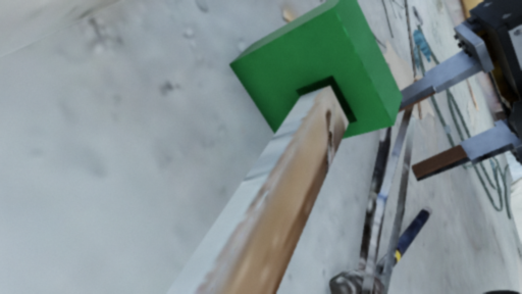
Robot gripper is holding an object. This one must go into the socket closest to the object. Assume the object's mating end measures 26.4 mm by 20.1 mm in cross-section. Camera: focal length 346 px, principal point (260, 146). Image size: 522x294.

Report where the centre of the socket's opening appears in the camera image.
(326, 105)
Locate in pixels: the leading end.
(325, 108)
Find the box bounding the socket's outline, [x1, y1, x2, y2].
[295, 75, 357, 131]
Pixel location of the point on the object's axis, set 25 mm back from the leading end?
(311, 130)
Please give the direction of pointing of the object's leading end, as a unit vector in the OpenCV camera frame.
[0.43, -0.56, 0.71]
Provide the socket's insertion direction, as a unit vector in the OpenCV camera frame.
[0.42, -0.60, 0.68]
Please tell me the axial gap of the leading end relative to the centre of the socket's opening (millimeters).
1
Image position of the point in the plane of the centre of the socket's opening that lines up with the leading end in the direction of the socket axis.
(325, 107)
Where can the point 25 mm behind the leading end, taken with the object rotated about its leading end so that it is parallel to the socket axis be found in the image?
(311, 132)
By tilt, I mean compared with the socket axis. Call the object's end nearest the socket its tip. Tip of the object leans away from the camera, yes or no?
Yes
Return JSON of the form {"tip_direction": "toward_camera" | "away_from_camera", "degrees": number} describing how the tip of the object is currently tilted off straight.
{"tip_direction": "away_from_camera", "degrees": 3}
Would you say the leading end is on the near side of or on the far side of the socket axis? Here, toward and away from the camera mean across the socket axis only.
far side
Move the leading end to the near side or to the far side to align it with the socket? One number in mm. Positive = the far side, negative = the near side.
-2
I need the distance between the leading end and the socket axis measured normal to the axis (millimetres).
2
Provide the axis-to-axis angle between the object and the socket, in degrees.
3
